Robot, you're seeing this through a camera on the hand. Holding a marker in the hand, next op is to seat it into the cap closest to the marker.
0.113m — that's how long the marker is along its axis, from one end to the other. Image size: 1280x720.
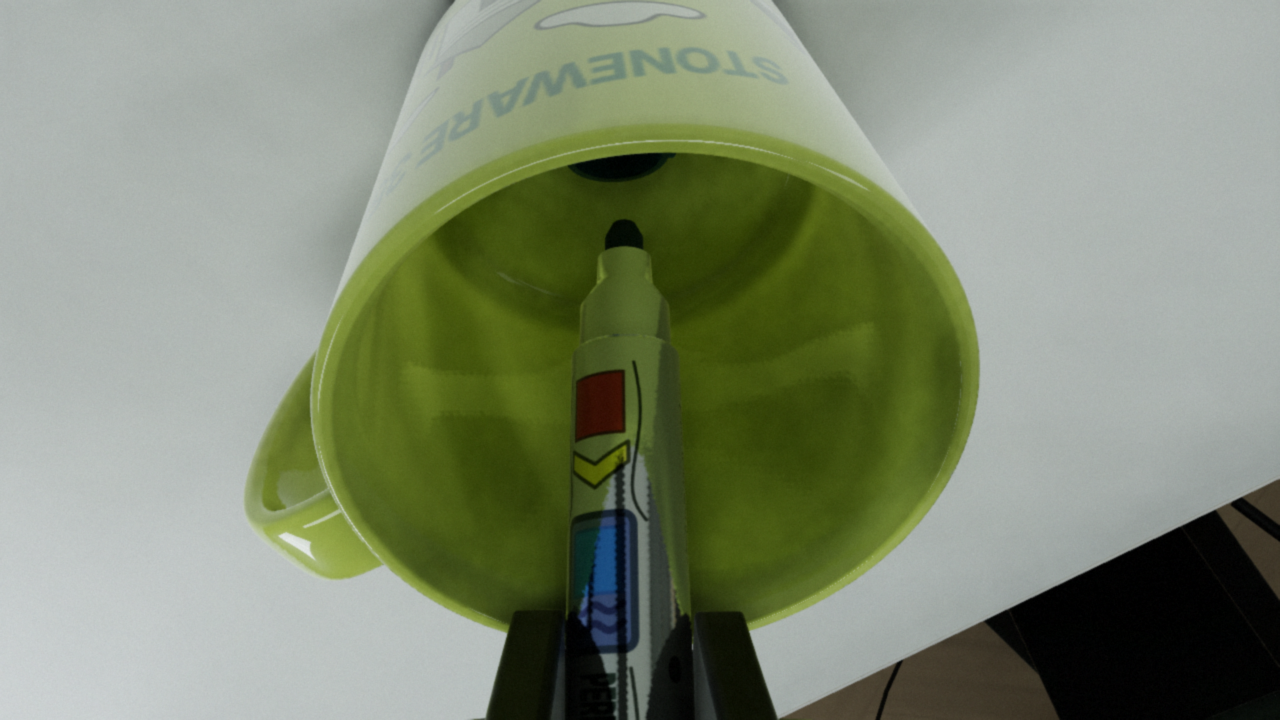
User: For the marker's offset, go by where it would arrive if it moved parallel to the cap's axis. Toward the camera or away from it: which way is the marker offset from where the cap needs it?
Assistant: Away

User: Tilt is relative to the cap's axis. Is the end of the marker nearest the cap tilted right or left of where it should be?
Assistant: right

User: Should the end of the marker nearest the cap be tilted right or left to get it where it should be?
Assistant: left

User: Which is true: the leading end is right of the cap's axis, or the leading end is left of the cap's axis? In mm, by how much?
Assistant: 0.2 mm right

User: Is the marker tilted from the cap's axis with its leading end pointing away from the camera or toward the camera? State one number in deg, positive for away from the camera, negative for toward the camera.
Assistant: 4

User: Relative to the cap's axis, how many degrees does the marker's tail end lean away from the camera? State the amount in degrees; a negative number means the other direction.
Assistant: -4

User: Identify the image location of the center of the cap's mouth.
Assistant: (617, 155)

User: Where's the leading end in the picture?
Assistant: (623, 221)

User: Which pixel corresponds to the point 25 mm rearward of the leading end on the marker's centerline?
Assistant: (625, 357)

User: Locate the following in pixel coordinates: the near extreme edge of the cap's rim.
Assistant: (615, 131)

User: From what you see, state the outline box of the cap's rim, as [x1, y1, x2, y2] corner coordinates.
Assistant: [572, 131, 661, 178]

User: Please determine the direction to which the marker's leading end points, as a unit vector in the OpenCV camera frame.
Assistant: [-0.02, -0.92, 0.39]

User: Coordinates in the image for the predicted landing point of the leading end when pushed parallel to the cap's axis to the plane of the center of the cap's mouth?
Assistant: (619, 166)
